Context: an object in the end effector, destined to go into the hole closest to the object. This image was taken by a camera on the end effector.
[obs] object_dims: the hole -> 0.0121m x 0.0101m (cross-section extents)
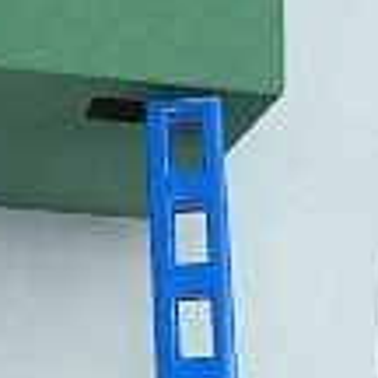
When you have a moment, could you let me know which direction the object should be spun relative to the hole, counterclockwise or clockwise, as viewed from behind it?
Clockwise
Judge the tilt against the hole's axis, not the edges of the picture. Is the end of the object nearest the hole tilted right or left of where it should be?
left
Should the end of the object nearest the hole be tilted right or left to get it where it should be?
right
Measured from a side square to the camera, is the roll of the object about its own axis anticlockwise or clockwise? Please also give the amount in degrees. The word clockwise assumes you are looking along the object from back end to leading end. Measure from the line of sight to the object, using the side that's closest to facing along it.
Anticlockwise, 2°
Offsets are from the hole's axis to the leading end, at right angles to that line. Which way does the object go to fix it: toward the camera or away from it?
Away from the camera, 5.6 mm.
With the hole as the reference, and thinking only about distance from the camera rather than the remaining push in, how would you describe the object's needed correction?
Further from the camera
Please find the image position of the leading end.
(184, 107)
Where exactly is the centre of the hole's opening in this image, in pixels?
(132, 112)
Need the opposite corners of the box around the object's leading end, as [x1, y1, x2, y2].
[144, 95, 221, 119]
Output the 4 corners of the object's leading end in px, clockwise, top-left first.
(144, 100), (220, 95), (221, 114), (150, 119)
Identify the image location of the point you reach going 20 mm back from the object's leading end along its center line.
(191, 257)
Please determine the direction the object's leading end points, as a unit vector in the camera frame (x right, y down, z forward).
[-0.05, -0.95, 0.30]
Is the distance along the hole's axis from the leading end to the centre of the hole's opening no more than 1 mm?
Yes
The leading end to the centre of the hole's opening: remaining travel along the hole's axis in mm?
0.9 mm
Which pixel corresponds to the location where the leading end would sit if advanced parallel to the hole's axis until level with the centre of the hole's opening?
(184, 100)
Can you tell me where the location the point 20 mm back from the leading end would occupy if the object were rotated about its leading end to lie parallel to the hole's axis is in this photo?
(179, 257)
